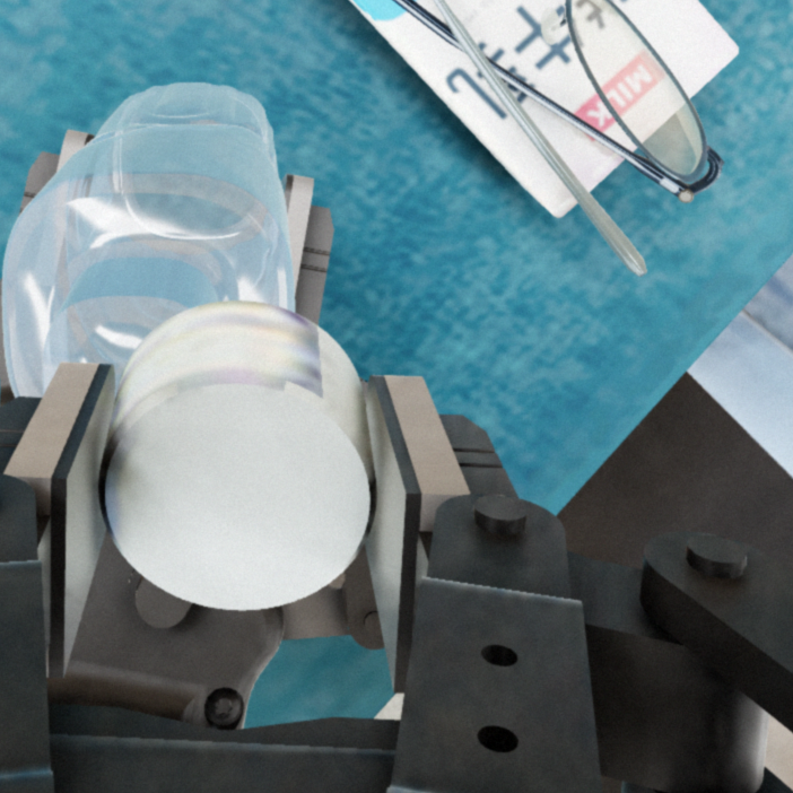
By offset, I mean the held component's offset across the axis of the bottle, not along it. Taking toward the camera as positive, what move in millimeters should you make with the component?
-2.7 mm
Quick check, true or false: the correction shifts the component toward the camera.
False
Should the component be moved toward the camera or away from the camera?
away from the camera
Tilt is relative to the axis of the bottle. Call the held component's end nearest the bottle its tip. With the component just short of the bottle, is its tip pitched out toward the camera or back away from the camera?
Out toward the camera
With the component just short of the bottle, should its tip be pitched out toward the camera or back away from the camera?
Back away from the camera
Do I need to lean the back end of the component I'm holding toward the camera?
Yes.
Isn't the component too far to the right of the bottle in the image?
Yes
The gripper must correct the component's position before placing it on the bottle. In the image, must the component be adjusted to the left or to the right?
To the left
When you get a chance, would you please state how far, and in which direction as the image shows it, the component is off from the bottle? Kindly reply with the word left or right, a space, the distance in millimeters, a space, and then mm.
right 15.9 mm
